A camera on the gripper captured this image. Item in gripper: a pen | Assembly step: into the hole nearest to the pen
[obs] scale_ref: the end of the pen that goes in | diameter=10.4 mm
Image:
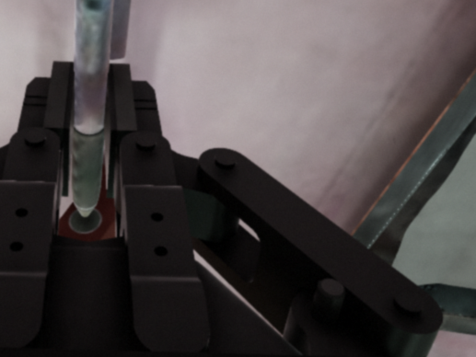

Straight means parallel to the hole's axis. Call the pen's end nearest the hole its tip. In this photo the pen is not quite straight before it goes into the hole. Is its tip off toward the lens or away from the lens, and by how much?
Away from the lens, 9°
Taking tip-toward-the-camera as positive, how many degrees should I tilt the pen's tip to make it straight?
9 degrees
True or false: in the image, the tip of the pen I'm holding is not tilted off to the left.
False
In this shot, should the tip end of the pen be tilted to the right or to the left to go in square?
It should be tilted to the right.
